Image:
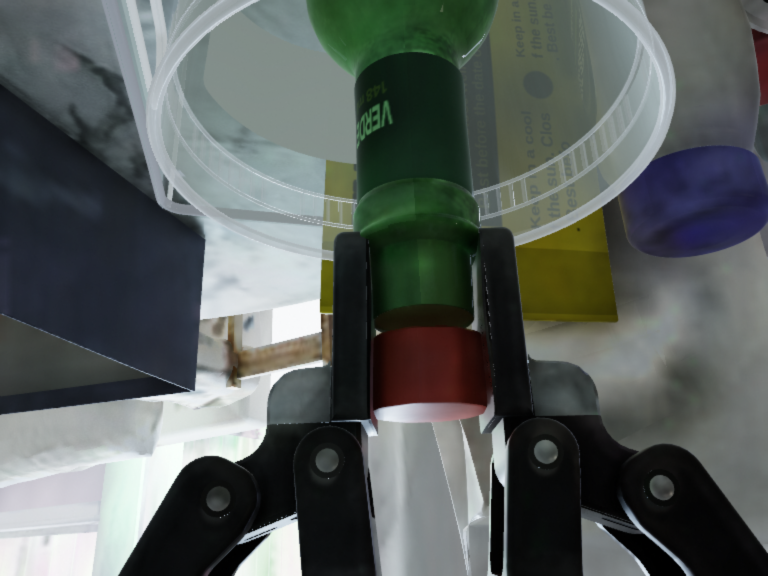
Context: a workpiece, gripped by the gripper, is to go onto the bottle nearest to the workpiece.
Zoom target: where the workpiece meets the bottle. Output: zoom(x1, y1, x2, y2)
zoom(330, 230, 510, 410)
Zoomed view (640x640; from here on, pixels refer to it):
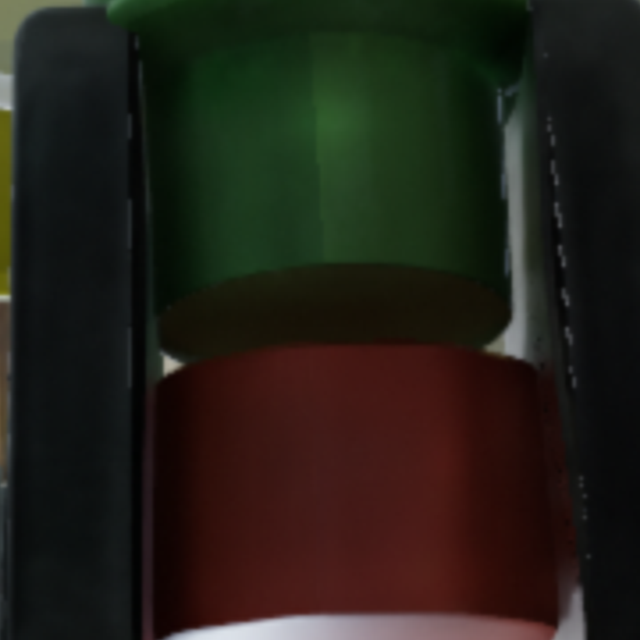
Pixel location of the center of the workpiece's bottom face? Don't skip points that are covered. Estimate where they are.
(340, 397)
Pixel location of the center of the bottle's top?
(329, 329)
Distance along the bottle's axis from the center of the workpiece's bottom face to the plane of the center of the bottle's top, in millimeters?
2.8 mm
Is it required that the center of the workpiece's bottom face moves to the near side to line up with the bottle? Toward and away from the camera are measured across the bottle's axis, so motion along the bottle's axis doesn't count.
yes
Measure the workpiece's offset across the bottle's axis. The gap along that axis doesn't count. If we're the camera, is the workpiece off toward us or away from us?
away from us
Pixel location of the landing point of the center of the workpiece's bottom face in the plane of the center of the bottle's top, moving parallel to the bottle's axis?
(337, 350)
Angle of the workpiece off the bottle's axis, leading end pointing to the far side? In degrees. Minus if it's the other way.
-2
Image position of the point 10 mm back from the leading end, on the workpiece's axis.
(349, 573)
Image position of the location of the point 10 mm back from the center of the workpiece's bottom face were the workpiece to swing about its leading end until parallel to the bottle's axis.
(350, 572)
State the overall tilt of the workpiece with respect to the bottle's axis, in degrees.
2 deg
